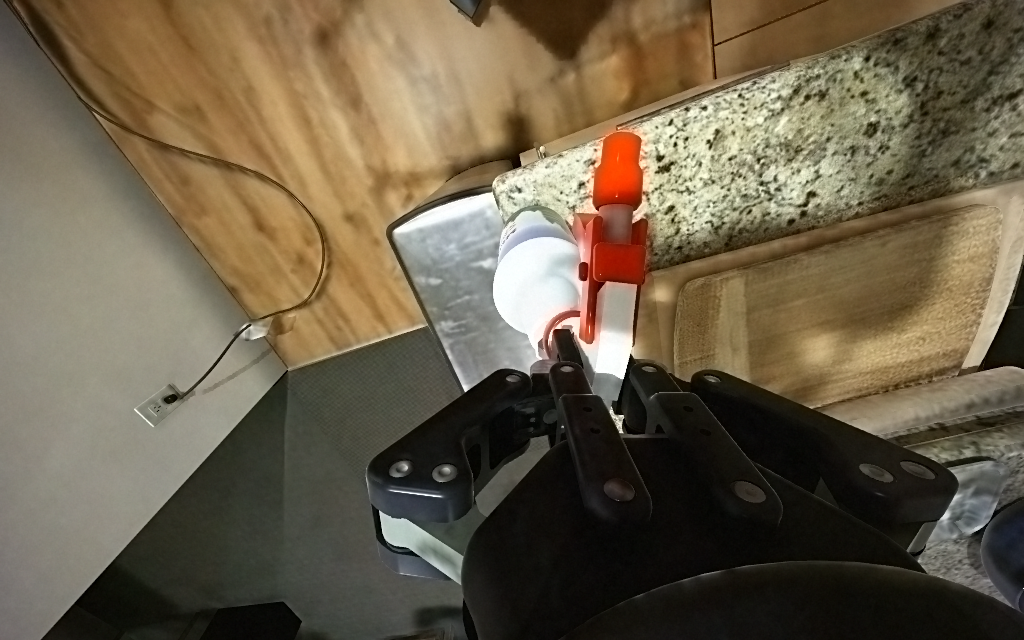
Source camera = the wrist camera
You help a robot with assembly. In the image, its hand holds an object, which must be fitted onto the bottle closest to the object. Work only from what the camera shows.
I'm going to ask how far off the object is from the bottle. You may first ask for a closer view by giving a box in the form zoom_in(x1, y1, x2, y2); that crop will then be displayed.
zoom_in(460, 290, 730, 560)
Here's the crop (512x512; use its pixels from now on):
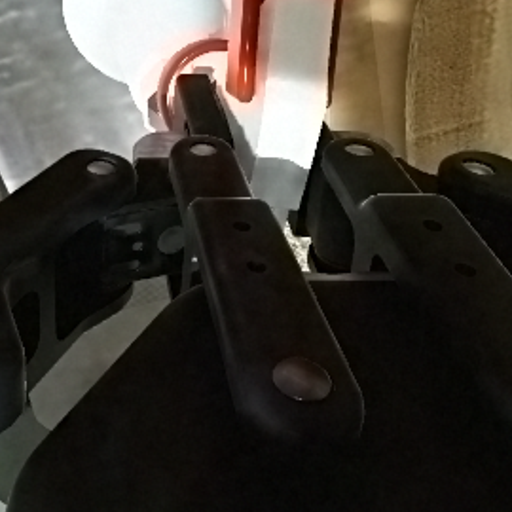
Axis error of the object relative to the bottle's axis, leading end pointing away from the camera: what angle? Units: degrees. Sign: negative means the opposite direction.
23.4
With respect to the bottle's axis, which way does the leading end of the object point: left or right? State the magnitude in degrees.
5.8° left
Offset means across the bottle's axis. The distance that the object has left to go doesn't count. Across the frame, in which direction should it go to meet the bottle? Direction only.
left
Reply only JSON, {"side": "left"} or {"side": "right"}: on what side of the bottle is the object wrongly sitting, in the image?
{"side": "right"}
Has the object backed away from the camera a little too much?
No
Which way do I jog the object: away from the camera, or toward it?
away
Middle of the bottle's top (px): x=183, y=109
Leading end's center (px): x=212, y=94
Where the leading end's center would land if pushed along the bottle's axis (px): x=206, y=73
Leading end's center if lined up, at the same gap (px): x=188, y=131
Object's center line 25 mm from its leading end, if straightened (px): x=226, y=143
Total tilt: 24.1°
